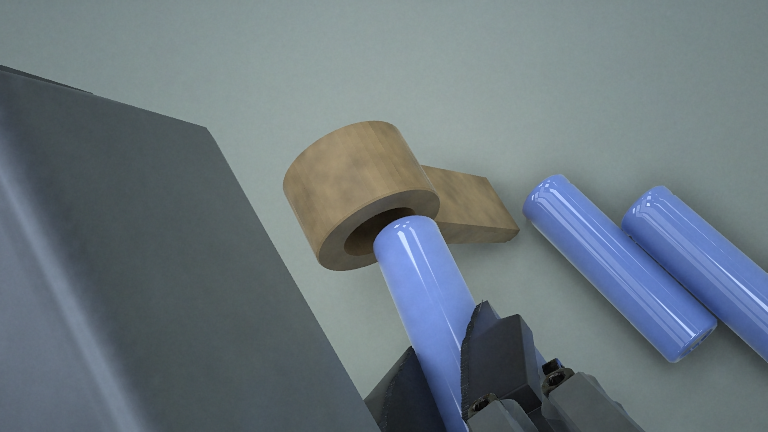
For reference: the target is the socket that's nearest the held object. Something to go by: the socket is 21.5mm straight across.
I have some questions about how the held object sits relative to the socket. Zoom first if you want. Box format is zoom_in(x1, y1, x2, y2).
zoom_in(250, 140, 530, 420)
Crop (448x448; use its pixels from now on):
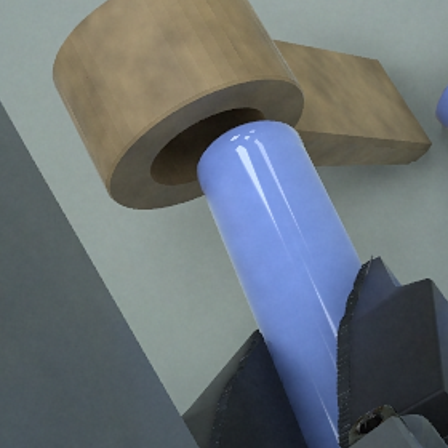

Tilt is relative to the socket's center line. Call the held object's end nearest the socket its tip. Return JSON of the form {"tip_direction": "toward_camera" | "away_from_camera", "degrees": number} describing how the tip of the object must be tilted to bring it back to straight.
{"tip_direction": "toward_camera", "degrees": 14}

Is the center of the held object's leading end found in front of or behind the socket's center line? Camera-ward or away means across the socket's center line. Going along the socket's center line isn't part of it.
in front

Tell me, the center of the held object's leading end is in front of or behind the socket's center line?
in front

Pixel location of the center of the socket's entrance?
[208, 147]

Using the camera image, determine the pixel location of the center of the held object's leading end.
[247, 154]

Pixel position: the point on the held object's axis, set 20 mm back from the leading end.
[290, 250]

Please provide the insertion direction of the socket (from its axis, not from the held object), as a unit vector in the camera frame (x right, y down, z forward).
[-0.44, -0.79, 0.43]

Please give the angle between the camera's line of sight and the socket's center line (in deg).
66 deg

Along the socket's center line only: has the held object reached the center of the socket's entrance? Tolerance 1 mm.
no

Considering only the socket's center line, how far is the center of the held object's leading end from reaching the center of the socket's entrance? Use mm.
6 mm

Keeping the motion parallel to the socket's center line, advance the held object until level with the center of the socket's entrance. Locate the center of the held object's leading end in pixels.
[231, 127]
